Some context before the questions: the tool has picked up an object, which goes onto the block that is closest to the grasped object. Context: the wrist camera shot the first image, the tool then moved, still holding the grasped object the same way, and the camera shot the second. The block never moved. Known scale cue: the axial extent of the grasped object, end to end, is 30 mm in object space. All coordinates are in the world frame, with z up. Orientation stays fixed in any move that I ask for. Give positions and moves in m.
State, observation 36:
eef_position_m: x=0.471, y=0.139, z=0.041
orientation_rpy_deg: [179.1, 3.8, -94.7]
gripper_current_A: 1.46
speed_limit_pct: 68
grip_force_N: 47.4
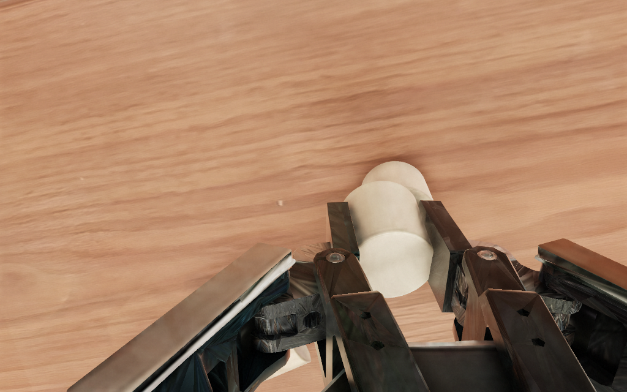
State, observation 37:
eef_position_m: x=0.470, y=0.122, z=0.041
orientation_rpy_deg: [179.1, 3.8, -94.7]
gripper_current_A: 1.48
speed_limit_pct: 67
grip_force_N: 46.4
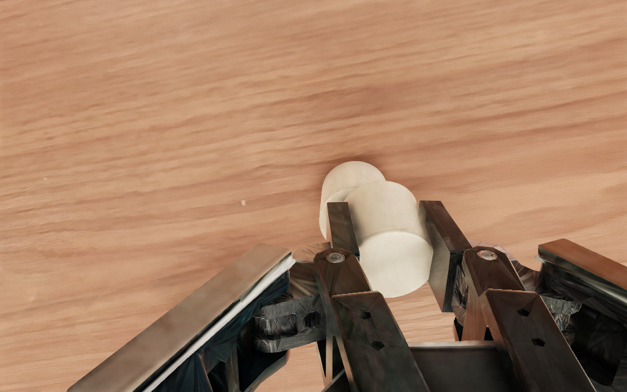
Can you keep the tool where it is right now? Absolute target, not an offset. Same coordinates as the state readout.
x=0.470, y=0.122, z=0.041

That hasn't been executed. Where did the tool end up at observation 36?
x=0.471, y=0.139, z=0.041

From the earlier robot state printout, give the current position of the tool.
x=0.470, y=0.122, z=0.041
